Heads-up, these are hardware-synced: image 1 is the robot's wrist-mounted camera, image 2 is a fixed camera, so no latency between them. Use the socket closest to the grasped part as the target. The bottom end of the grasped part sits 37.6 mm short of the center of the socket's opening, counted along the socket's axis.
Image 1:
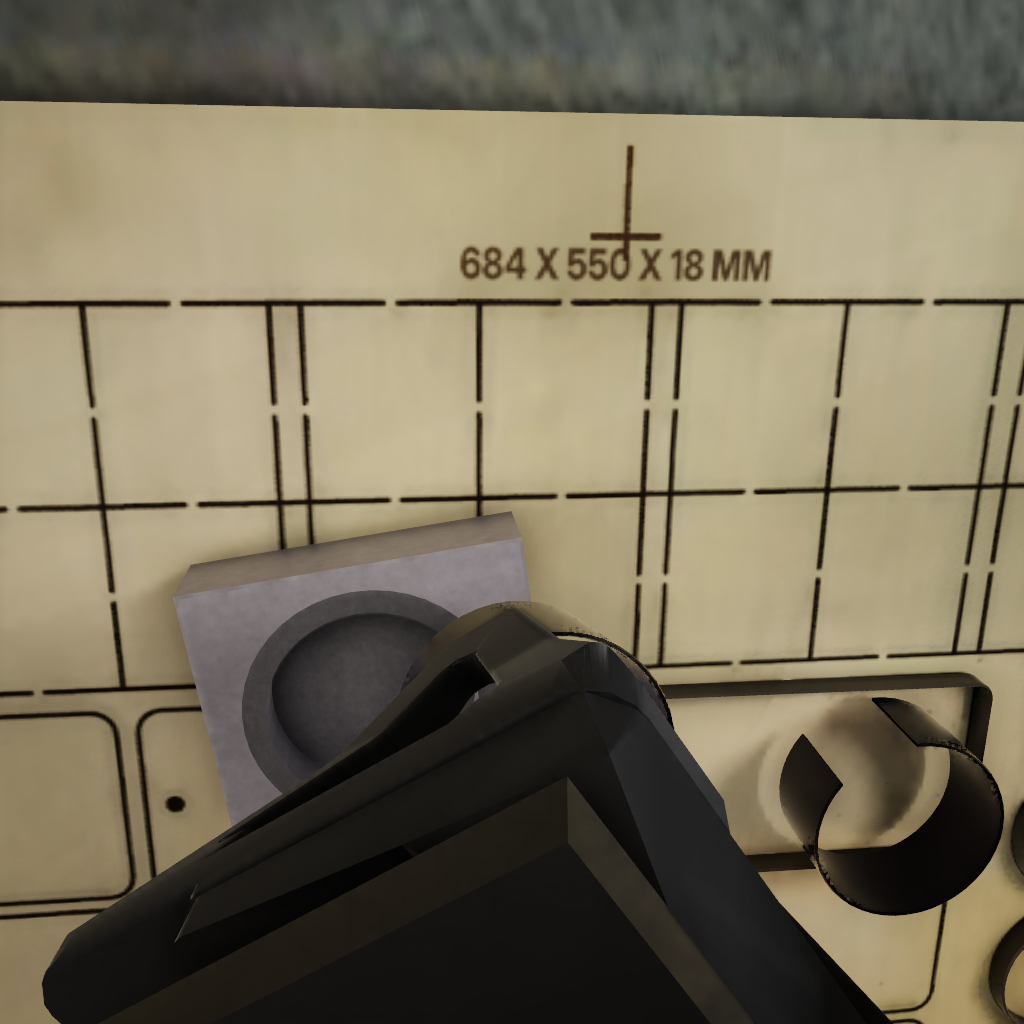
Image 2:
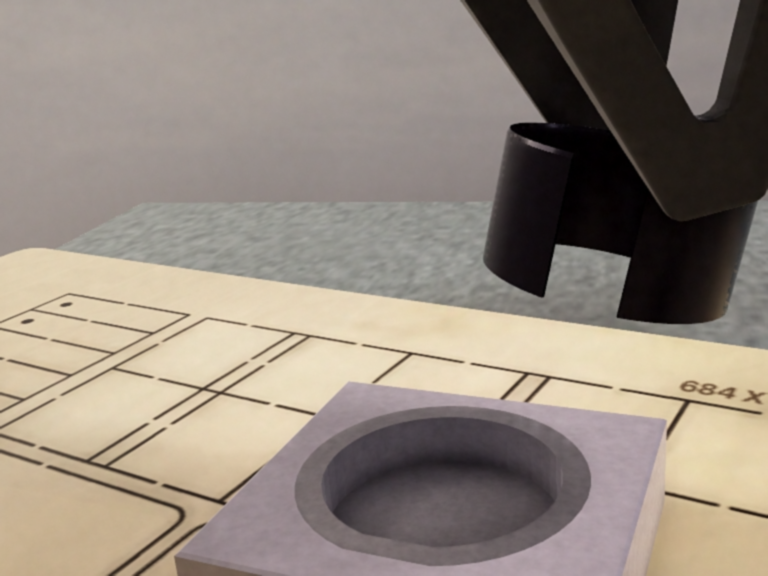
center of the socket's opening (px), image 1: [374, 711]
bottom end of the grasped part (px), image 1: [512, 716]
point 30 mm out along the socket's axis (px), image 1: [371, 784]
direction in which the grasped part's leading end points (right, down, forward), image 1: [-0.29, -0.13, 0.95]
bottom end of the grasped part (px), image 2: [602, 278]
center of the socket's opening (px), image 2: [440, 474]
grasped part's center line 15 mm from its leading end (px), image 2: [621, 197]
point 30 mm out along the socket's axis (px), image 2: [431, 331]
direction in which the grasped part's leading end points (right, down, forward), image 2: [-0.15, 0.94, 0.31]
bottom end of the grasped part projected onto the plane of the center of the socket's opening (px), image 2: [601, 461]
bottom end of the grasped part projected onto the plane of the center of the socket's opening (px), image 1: [492, 635]

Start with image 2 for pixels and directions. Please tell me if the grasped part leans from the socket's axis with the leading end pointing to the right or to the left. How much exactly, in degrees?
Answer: 13 deg left

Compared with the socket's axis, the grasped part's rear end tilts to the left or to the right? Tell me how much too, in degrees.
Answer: 13 deg right

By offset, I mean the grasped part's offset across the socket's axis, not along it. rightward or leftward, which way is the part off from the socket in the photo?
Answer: rightward

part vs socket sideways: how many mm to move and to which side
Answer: 30.9 mm, left

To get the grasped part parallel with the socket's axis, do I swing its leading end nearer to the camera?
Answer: no

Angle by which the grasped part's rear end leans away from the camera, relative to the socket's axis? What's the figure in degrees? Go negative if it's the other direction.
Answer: 3

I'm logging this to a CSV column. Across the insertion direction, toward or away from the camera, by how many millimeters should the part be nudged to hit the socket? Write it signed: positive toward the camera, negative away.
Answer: 4.5

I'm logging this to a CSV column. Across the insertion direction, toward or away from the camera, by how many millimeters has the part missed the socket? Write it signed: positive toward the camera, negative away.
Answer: -4.5
